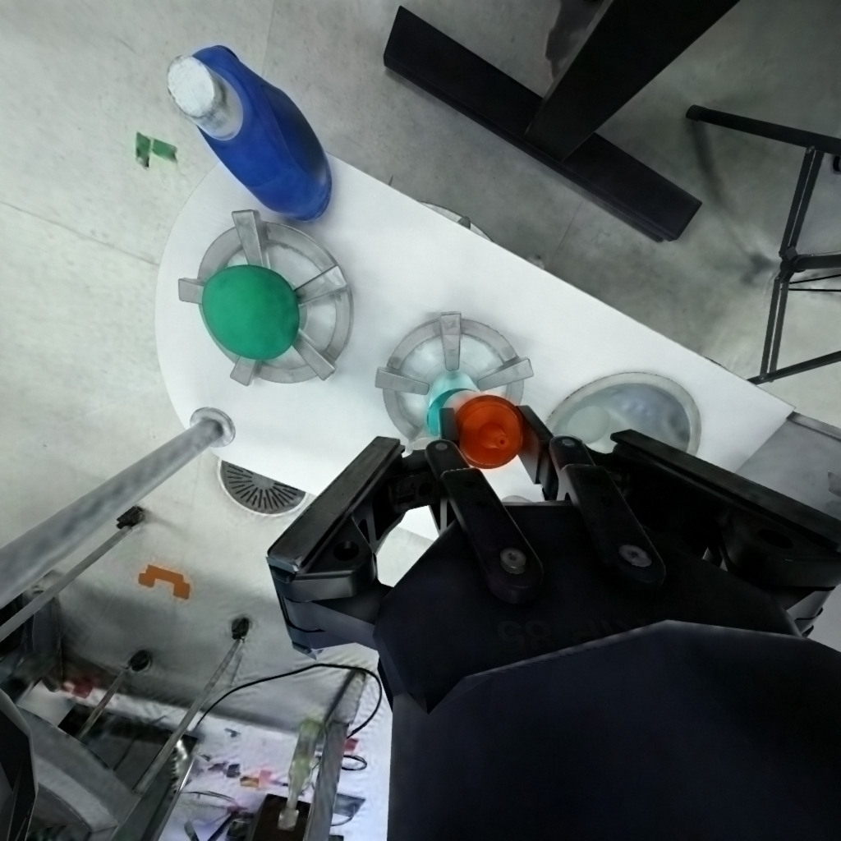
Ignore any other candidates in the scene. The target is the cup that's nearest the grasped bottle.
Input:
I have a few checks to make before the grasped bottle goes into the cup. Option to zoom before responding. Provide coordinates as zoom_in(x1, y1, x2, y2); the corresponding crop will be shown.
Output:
zoom_in(340, 320, 610, 590)
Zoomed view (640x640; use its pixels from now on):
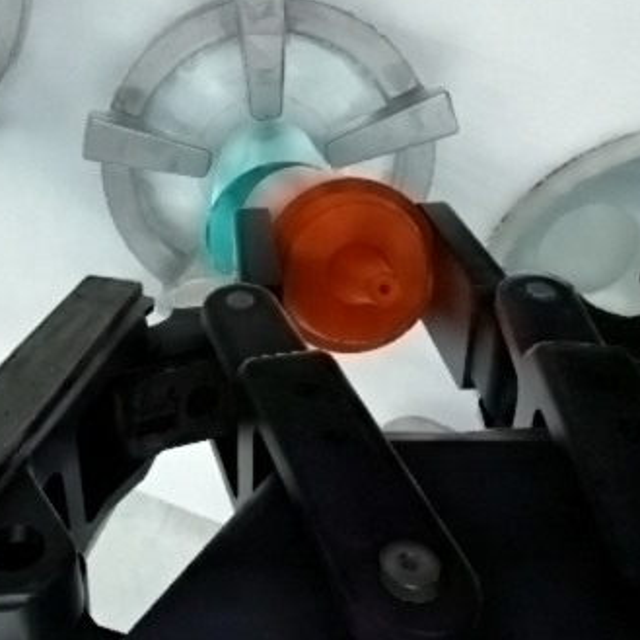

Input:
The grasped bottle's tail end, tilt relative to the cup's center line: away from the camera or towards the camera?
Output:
towards

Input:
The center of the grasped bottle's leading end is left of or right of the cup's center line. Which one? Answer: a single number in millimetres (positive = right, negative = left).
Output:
6

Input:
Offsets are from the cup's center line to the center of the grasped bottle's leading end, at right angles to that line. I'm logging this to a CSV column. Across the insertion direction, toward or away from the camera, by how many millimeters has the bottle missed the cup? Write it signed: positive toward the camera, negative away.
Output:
5

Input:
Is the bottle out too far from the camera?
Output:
No

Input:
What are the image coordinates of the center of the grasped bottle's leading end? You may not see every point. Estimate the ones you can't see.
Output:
(298, 224)

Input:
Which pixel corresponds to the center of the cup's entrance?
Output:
(283, 236)

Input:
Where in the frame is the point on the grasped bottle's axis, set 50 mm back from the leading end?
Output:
(317, 256)

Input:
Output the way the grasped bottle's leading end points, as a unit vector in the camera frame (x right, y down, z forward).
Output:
[0.04, -0.17, 0.98]

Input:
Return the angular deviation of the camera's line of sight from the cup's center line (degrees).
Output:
24°

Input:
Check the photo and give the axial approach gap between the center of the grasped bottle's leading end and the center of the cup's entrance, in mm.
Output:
5 mm

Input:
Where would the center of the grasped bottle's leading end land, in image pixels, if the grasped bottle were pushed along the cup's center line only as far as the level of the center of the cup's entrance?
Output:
(297, 218)

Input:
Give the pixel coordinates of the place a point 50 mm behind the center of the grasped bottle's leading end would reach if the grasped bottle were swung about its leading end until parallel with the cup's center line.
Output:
(320, 301)
